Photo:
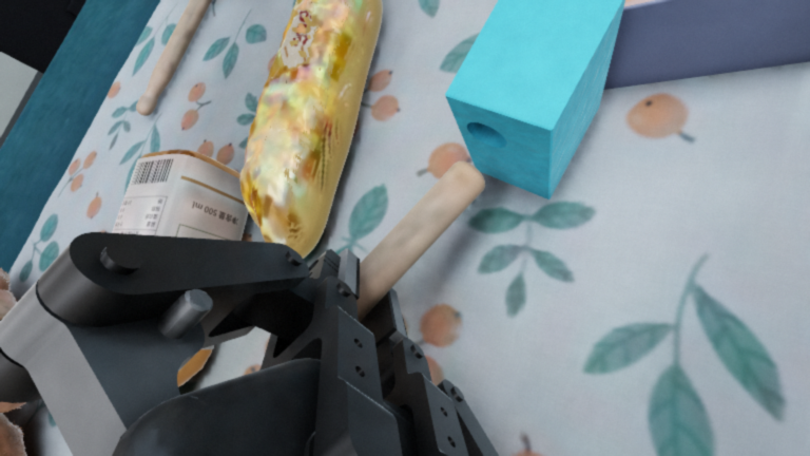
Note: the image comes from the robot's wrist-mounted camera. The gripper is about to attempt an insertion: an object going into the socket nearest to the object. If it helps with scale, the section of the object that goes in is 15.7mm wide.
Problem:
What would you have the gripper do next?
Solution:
Swing the object's tail end 14° right, pivoting on its leading end. Move the object 2.8 mm left and 4.8 mm to the near side. Then slide it straight in.
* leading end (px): (475, 169)
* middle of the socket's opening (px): (486, 135)
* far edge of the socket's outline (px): (483, 142)
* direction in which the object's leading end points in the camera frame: [0.69, -0.73, 0.05]
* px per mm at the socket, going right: 2.6
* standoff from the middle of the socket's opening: 12.7 mm
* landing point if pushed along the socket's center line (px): (490, 142)
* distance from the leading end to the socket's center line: 5.5 mm
